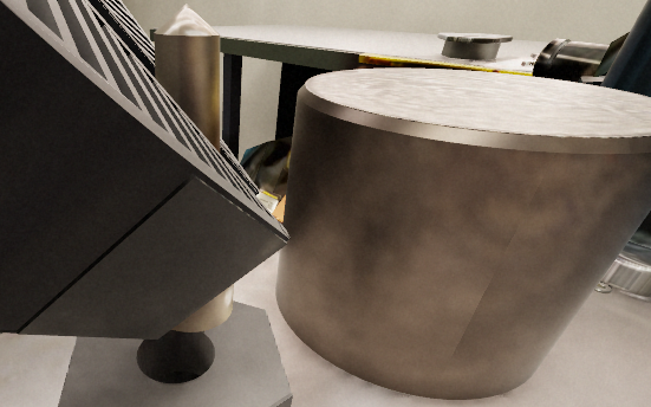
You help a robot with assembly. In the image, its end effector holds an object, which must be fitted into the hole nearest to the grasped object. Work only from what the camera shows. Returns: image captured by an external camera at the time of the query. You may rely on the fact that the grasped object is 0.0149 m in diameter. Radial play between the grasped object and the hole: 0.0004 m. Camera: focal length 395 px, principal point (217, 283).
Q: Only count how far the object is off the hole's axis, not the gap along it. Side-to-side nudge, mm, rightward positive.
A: -3 mm
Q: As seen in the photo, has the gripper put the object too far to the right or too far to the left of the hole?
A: It has put it too far to the right.
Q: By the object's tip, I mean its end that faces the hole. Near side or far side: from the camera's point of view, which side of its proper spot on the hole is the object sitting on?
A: Near side
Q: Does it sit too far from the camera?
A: No.
